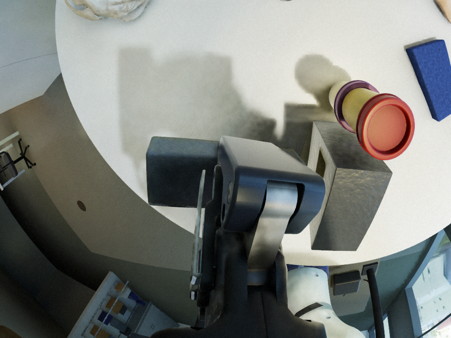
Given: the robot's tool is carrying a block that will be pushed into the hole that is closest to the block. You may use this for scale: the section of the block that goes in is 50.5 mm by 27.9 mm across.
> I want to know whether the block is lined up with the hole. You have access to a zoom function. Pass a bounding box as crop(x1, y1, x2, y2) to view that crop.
crop(100, 58, 380, 338)
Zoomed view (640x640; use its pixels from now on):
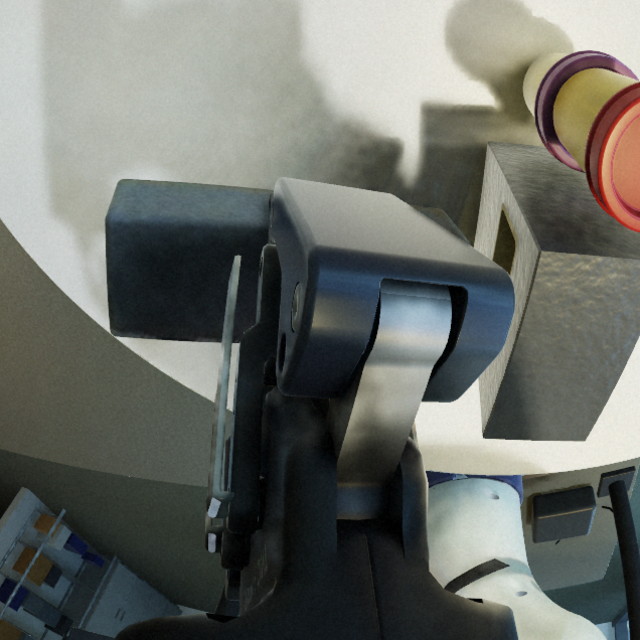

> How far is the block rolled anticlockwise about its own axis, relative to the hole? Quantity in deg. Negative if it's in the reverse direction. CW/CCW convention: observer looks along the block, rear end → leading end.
-3

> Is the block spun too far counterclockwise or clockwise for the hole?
Clockwise

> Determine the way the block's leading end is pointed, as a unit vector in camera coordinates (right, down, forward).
[0.97, 0.06, 0.23]

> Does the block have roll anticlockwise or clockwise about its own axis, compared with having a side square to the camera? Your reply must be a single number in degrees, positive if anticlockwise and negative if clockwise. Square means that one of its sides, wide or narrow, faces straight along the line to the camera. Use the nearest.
-36

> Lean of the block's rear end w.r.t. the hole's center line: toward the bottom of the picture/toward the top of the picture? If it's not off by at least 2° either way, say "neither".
neither

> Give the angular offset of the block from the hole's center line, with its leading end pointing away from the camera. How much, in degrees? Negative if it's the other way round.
+27

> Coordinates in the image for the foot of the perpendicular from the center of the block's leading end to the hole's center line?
[437, 279]

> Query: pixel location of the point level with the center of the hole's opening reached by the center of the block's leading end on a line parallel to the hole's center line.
[497, 282]

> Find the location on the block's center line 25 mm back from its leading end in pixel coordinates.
[382, 274]

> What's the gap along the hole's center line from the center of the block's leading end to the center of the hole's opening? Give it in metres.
0.0254 m

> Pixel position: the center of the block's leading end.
[437, 277]

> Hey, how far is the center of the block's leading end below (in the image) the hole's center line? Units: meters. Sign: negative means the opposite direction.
-0.0005

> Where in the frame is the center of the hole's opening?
[497, 283]

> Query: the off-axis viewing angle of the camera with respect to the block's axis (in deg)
58
